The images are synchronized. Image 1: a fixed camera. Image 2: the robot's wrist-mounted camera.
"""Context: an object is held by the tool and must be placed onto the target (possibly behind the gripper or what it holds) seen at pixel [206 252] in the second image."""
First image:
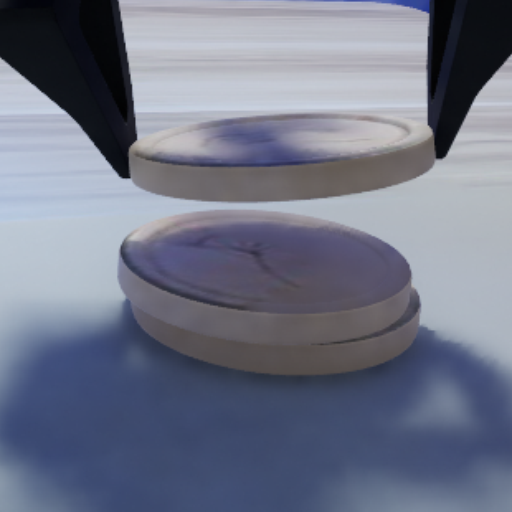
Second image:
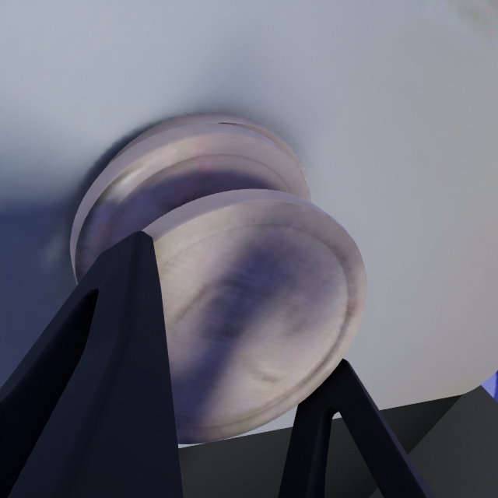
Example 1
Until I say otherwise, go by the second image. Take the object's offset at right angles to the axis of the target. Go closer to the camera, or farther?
Closer.

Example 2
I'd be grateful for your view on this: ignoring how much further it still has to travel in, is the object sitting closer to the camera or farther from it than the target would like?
farther

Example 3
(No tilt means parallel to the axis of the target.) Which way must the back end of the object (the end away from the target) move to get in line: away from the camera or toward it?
Away from the camera

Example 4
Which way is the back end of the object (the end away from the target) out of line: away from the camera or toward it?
Toward it

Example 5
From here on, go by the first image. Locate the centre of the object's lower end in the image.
(282, 169)

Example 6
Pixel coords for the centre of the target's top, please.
(265, 254)

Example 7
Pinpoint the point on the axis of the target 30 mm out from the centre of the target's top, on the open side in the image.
(275, 147)

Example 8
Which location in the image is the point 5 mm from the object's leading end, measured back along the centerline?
(281, 150)

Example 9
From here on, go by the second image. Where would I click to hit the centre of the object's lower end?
(232, 319)

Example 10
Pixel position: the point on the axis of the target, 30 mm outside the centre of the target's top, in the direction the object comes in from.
(244, 317)

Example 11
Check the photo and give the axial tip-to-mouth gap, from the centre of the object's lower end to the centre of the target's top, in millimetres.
25.4

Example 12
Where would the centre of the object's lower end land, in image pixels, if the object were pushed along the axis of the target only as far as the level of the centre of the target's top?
(202, 264)

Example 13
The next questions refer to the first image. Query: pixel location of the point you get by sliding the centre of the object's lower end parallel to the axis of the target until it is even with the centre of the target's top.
(274, 260)

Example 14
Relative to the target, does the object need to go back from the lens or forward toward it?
Back from the lens, 4.5 mm.

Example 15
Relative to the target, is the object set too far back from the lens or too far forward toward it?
Too far forward toward the lens, 4.5 mm.
